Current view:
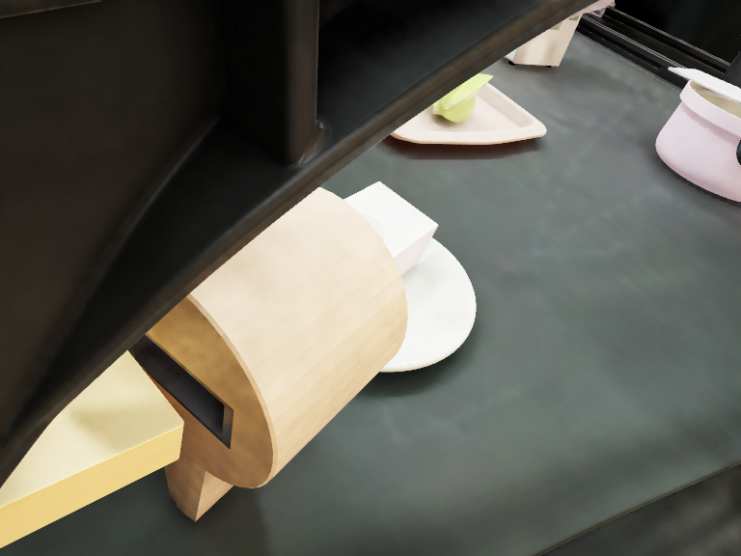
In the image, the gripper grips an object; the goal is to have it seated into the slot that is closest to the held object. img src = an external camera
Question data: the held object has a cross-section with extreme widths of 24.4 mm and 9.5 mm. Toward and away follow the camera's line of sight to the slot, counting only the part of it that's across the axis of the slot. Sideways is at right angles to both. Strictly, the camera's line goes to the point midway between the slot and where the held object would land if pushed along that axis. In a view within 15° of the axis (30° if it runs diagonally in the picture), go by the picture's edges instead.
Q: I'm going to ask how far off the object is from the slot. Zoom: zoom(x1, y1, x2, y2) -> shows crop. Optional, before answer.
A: zoom(0, 230, 300, 530)
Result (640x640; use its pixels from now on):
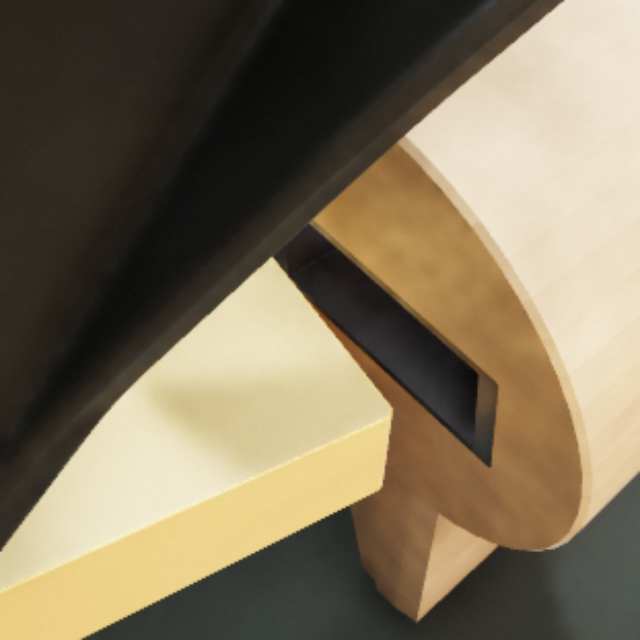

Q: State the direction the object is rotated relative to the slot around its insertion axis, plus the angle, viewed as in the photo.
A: counterclockwise, 5°

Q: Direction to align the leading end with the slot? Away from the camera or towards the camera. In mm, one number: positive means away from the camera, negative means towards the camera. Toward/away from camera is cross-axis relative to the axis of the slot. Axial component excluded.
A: -4.2

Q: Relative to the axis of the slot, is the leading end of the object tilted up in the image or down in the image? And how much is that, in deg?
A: 14 degrees down

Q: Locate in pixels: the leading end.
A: (323, 362)

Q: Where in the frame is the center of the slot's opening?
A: (375, 321)

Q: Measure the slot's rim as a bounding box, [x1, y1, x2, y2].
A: [279, 196, 478, 447]

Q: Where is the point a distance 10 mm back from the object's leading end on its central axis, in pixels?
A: (210, 406)

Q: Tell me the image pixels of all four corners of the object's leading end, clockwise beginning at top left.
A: (265, 246), (397, 413), (387, 487), (261, 319)

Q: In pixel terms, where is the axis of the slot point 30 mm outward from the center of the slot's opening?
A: (27, 557)

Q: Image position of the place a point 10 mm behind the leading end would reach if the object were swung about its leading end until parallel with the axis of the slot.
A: (221, 432)

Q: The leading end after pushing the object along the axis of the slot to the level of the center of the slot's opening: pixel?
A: (364, 334)
